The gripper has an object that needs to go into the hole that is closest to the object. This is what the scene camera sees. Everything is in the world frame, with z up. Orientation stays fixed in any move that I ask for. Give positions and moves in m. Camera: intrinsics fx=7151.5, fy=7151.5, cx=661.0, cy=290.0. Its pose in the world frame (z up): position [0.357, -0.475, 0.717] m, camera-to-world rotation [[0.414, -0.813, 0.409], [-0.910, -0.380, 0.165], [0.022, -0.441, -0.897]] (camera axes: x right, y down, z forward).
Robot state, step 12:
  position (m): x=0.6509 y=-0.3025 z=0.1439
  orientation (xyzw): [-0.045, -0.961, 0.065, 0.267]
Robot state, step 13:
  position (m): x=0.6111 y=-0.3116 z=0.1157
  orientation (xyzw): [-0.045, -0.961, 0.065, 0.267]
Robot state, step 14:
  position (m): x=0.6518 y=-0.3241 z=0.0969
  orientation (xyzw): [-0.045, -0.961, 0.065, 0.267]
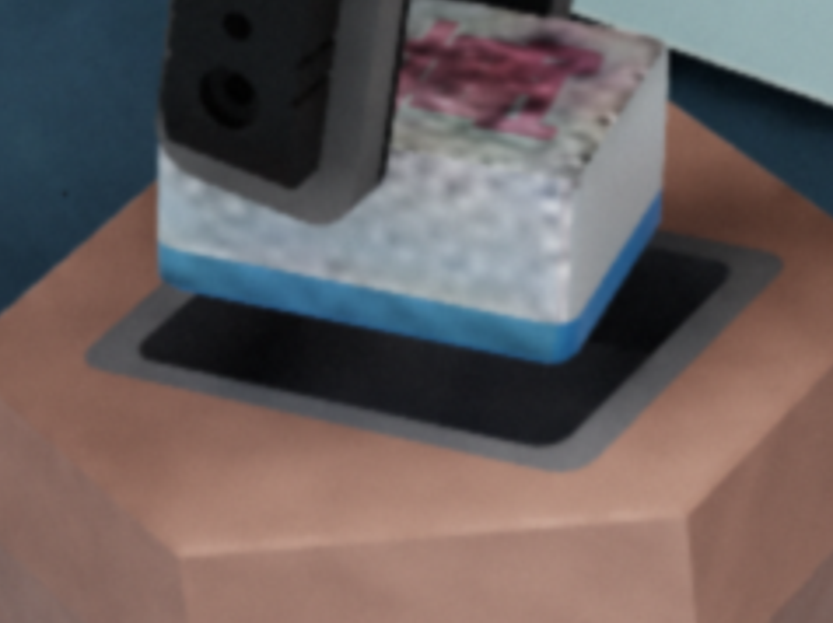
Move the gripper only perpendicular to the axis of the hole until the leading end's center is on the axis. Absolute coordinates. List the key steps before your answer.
Now at x=0.6518 y=-0.3241 z=0.0969
Move by x=-0.0023 y=-0.0032 z=0.0025
x: 0.6518 - 0.0023 = 0.6495
y: -0.3241 - 0.0032 = -0.3273
z: 0.0969 + 0.0025 = 0.0994
Answer: x=0.6495 y=-0.3273 z=0.0994
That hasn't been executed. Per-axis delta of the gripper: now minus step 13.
x=0.0407 y=-0.0125 z=-0.0188
